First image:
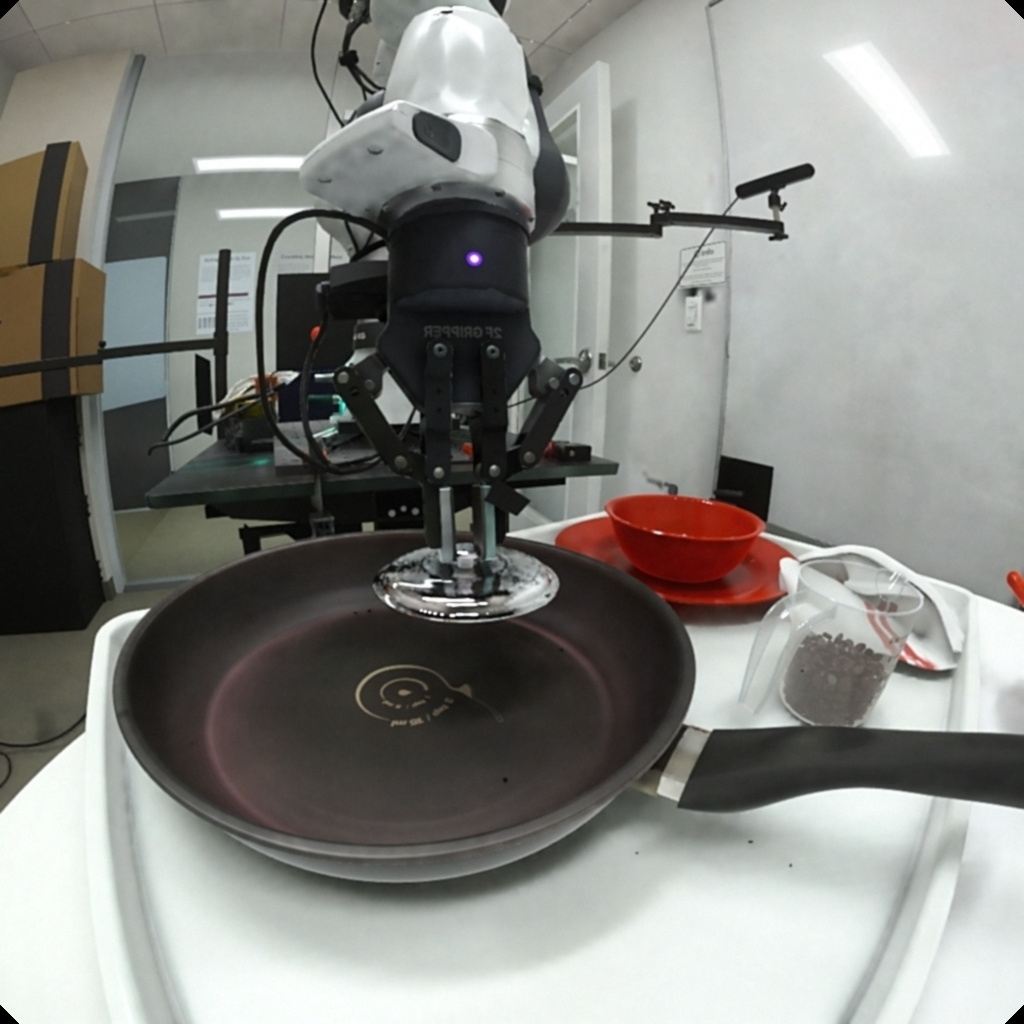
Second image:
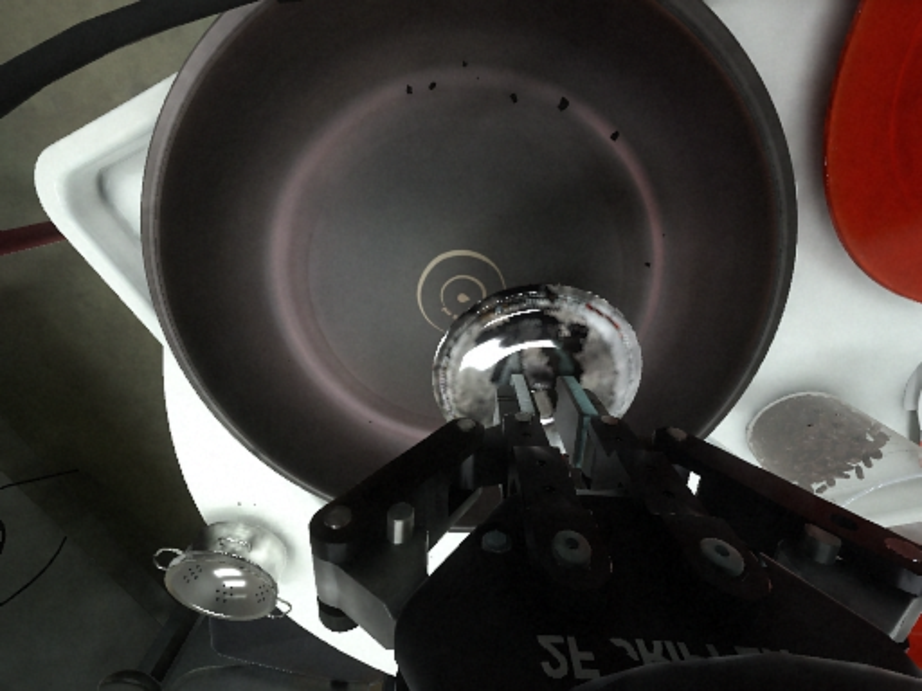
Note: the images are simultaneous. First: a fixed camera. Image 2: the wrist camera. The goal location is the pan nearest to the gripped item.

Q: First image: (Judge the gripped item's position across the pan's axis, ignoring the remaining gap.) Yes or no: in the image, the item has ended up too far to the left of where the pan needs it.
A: No
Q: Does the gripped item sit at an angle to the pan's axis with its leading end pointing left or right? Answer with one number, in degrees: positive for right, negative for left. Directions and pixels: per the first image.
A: 0
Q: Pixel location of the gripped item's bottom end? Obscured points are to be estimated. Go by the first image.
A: (465, 580)
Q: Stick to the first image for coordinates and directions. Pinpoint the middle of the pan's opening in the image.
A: (399, 614)
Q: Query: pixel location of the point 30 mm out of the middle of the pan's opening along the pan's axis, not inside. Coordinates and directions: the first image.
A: (396, 562)
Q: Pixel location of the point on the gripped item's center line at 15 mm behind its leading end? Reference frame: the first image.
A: (465, 553)
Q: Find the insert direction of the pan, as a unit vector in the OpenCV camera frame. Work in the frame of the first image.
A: [-0.03, 0.96, 0.26]
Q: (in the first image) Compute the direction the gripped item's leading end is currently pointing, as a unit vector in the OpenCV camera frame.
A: [-0.02, 0.97, 0.25]
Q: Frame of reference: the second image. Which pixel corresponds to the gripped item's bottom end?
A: (534, 380)
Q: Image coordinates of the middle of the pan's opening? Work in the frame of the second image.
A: (461, 341)
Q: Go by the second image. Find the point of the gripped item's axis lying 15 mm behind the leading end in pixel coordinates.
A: (539, 399)
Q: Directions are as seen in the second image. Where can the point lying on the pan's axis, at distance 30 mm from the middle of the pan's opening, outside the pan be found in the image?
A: (459, 374)
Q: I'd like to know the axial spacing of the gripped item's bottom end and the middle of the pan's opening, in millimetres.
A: 20.5 mm
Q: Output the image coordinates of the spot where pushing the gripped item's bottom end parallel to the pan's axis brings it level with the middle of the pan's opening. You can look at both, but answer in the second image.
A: (529, 358)
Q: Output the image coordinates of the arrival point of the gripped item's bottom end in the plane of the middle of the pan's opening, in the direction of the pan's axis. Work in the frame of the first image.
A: (466, 615)
